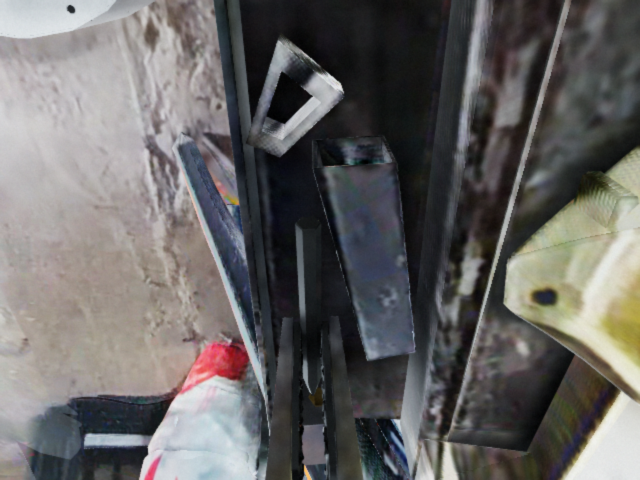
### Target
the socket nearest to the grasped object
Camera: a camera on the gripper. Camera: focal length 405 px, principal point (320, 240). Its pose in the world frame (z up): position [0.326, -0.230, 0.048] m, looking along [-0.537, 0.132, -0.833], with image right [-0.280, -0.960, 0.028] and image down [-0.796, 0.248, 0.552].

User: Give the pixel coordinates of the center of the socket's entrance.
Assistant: (320, 396)
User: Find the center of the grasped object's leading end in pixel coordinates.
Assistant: (312, 395)
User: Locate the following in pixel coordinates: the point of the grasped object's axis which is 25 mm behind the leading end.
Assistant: (311, 362)
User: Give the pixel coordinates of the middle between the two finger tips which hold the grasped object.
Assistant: (311, 338)
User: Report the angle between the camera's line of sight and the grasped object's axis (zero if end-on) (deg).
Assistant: 30
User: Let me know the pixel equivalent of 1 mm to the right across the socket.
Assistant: 2.2
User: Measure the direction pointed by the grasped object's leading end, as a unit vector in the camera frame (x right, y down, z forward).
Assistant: [0.00, 0.78, 0.63]
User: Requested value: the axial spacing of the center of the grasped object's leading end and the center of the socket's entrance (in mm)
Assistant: 6.1
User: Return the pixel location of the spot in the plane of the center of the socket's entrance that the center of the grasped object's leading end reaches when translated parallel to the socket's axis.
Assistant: (312, 403)
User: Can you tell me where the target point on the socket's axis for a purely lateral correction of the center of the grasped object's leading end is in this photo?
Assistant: (320, 388)
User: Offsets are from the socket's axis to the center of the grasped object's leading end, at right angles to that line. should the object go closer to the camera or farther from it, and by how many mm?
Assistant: farther from the camera, 3.7 mm
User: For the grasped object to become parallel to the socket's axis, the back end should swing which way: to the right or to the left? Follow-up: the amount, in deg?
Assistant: 0°
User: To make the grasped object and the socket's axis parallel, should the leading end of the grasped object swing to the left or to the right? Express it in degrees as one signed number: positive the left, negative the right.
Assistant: 0
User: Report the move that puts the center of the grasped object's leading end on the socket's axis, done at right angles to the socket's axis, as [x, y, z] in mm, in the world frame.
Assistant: [-1.0, -3.5, -3.6]
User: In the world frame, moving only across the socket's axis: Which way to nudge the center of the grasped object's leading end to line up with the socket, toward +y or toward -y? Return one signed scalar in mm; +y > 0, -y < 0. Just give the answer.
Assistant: -3.5
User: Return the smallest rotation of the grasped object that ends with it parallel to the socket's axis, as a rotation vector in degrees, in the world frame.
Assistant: [2, 5, 0]
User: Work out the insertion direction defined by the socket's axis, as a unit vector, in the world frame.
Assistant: [-0.96, 0.28, 0.00]
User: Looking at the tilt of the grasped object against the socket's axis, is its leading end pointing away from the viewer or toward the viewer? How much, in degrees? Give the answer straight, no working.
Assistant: 5° away
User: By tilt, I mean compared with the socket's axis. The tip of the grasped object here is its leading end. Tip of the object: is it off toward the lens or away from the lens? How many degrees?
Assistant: Away from the lens, 5°
